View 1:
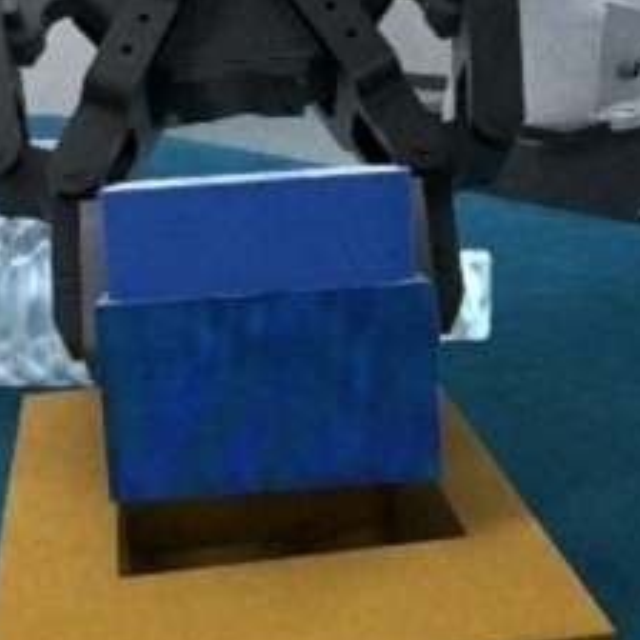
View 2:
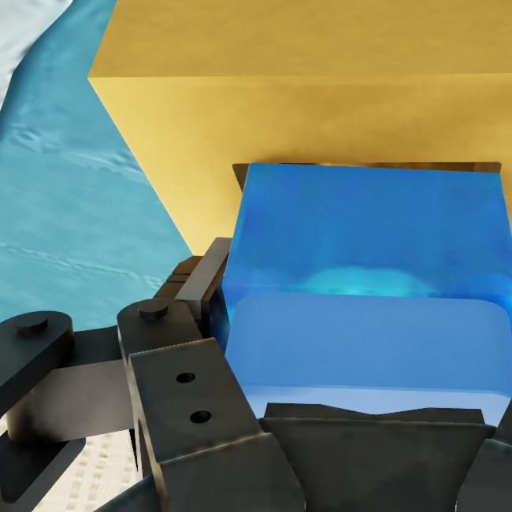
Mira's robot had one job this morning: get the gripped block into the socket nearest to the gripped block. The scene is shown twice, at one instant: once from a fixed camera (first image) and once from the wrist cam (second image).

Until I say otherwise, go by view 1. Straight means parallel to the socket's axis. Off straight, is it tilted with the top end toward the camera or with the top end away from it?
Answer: Top away
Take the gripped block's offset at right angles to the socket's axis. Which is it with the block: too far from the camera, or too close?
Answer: Too far from the camera, 1 mm.
